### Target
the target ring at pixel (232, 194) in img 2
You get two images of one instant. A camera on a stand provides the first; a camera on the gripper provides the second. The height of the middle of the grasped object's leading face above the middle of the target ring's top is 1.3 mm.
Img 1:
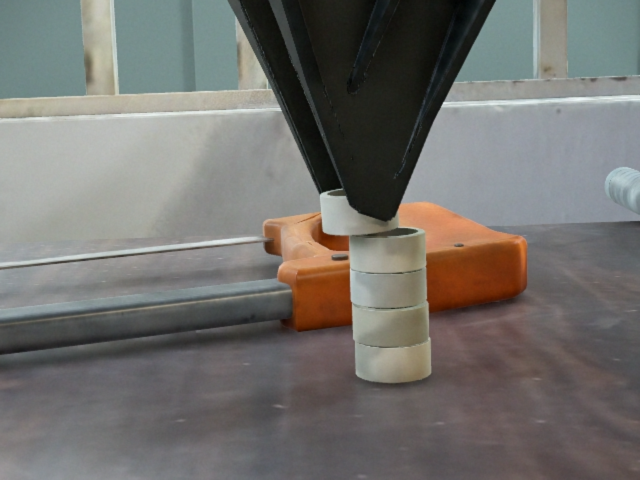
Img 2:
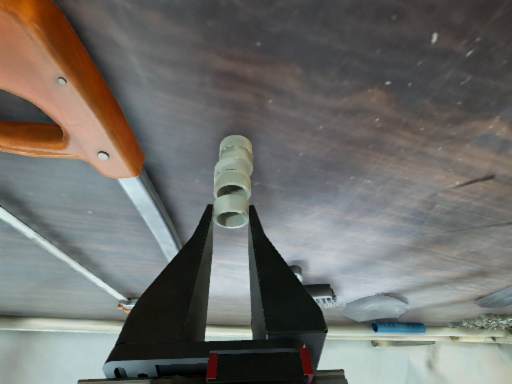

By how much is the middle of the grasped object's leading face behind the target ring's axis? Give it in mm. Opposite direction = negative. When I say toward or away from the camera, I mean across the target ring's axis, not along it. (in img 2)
7.6
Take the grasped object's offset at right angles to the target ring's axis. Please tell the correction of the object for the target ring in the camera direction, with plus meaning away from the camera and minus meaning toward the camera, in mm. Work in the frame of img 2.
-7.6 mm
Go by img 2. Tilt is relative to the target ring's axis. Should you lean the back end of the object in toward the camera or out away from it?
toward
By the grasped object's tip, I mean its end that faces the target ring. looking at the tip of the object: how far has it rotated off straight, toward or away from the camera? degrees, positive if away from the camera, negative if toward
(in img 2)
-3.2°
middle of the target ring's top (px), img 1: (387, 231)
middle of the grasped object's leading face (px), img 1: (361, 228)
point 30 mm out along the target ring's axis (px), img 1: (384, 123)
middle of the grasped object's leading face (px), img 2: (231, 204)
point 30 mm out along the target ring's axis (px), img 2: (231, 241)
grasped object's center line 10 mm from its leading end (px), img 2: (231, 219)
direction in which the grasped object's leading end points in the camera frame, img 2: [-0.03, -0.81, 0.58]
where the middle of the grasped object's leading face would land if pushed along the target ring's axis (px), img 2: (231, 202)
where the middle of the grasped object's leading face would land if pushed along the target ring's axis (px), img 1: (361, 233)
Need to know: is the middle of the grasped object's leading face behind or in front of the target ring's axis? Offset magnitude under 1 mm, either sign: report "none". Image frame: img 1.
in front
